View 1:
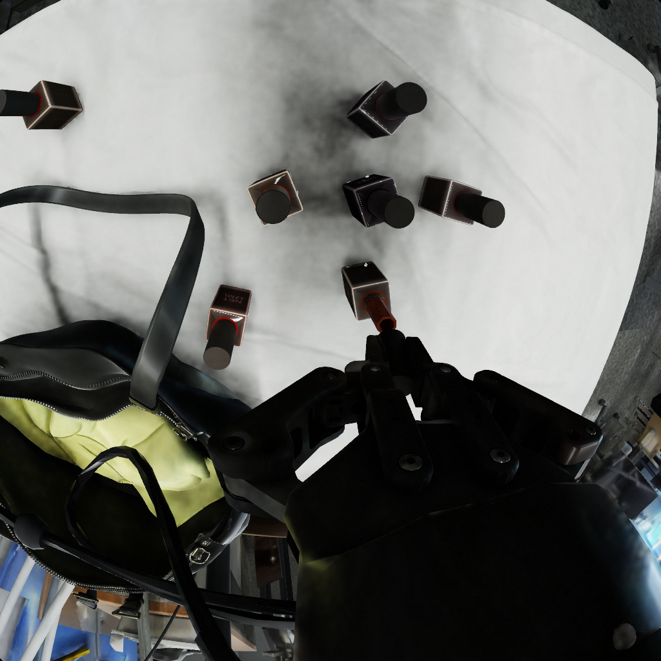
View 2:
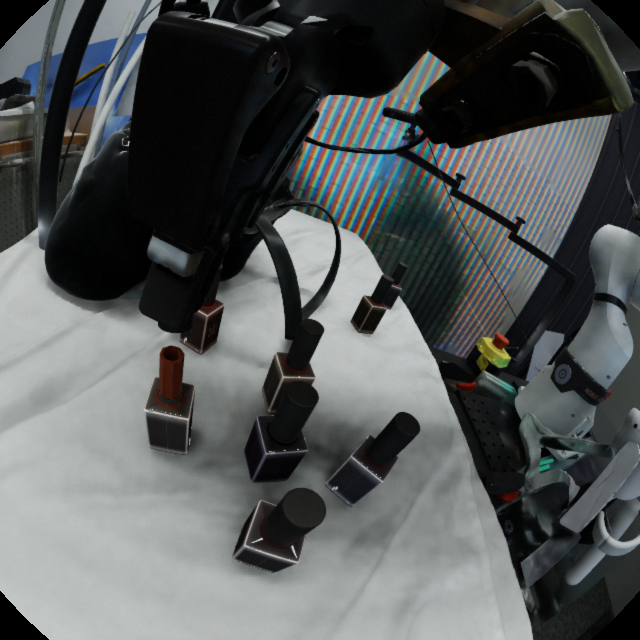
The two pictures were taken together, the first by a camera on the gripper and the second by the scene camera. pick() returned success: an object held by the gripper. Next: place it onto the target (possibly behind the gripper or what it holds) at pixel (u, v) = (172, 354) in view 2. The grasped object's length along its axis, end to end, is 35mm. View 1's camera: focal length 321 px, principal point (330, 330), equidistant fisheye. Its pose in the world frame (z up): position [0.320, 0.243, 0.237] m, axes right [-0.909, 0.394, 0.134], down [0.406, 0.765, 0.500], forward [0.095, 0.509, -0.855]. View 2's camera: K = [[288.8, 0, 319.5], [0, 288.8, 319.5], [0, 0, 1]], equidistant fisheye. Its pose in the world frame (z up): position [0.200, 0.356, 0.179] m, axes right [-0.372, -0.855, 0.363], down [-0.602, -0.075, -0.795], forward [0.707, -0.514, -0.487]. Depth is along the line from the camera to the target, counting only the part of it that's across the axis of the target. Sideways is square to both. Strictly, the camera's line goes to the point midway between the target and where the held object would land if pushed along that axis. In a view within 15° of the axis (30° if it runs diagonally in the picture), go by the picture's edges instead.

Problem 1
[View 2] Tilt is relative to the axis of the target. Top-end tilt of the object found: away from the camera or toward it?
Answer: The top end is tilted 12° away from the camera.

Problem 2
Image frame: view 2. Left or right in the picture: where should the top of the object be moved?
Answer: Right

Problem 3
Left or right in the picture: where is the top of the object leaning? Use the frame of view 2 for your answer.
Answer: Left

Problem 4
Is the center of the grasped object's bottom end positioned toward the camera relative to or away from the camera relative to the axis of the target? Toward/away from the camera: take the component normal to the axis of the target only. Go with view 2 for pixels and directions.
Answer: away

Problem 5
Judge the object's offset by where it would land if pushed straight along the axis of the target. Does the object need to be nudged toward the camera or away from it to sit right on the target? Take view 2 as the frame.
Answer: Toward it
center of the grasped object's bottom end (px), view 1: (390, 340)
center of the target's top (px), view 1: (386, 325)
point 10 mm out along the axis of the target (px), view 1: (391, 334)
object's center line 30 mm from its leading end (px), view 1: (396, 380)
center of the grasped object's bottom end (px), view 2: (175, 325)
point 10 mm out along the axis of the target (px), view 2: (173, 338)
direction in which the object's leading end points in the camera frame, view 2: [-0.22, 0.91, 0.35]
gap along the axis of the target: 16.1 mm
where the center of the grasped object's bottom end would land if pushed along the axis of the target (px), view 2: (173, 350)
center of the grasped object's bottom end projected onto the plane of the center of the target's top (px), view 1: (382, 326)
